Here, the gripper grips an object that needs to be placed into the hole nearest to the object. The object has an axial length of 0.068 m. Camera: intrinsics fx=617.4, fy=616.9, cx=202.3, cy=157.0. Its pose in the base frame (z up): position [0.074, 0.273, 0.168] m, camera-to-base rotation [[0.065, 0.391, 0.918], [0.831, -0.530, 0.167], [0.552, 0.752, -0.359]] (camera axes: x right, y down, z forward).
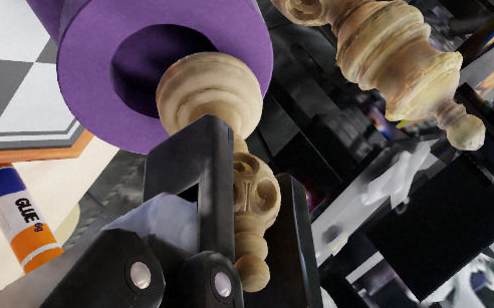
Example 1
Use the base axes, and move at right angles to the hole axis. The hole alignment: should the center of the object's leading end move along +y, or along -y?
-y
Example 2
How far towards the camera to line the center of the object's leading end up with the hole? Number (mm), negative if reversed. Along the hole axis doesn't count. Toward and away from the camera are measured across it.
+8
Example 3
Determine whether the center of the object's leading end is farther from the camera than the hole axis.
Yes
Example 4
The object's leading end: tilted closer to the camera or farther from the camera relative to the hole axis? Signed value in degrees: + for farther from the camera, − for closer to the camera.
+1
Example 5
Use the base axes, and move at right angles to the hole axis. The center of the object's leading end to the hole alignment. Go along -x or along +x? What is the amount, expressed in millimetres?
-x, 7 mm
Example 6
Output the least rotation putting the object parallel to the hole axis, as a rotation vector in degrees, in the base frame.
[0, 1, 1]
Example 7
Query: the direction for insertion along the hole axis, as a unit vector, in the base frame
[0.42, 0.37, -0.83]
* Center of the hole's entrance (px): (167, 74)
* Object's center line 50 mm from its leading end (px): (236, 219)
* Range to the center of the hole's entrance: 17.2 cm
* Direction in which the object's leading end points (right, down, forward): [-0.12, -0.63, 0.76]
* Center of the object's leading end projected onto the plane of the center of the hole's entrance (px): (207, 90)
